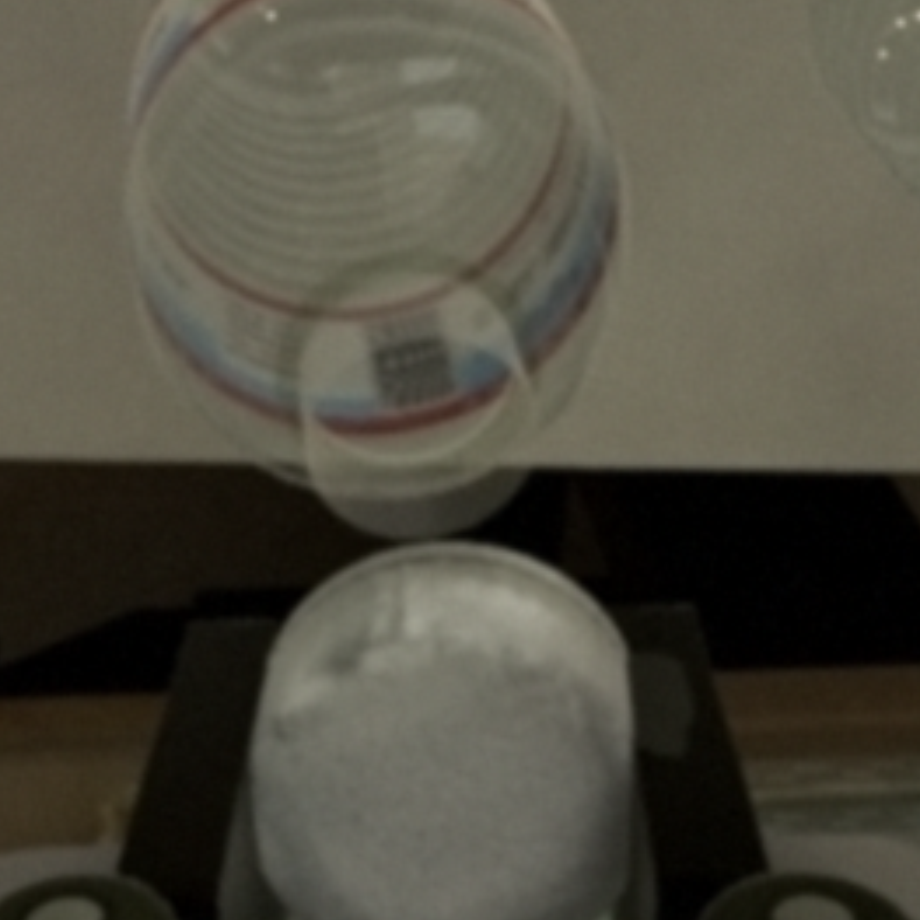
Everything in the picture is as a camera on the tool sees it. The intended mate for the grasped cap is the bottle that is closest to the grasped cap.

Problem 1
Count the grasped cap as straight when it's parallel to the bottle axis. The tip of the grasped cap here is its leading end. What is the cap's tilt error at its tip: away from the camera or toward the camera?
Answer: The tip is off by 14° away from the camera.
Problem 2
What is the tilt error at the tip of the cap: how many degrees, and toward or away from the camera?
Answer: 14° away from the camera
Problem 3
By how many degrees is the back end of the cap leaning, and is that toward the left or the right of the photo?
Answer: 7°, toward the left.
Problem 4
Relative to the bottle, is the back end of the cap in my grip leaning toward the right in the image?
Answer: No
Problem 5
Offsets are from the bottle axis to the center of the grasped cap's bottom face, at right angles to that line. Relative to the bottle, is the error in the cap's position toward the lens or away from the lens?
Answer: Toward the lens
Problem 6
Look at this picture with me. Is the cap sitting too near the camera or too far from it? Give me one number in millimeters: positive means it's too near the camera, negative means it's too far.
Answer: +10.2 mm
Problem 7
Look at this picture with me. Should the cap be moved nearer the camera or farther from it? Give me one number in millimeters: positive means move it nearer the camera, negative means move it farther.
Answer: -10.2 mm
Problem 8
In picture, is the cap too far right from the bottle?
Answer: No
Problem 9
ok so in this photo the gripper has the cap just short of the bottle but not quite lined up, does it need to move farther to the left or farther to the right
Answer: farther to the right
